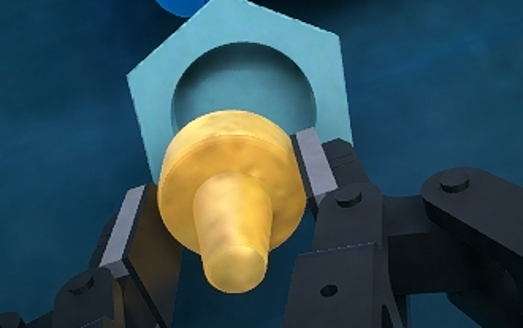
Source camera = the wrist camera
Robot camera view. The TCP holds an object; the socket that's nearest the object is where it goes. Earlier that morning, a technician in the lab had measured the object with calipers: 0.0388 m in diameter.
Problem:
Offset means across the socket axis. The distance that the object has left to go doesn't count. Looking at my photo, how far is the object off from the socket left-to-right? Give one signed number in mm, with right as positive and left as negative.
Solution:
-4 mm
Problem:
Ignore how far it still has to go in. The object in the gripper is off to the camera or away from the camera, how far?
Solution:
Away from the camera, 15 mm.
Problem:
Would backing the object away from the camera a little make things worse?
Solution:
Yes
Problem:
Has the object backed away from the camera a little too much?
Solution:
Yes
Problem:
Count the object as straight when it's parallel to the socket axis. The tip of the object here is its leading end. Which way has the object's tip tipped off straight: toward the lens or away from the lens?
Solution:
Toward the lens, by 10°.
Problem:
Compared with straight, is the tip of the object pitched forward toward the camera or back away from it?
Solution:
The tip is pitched forward toward the camera.
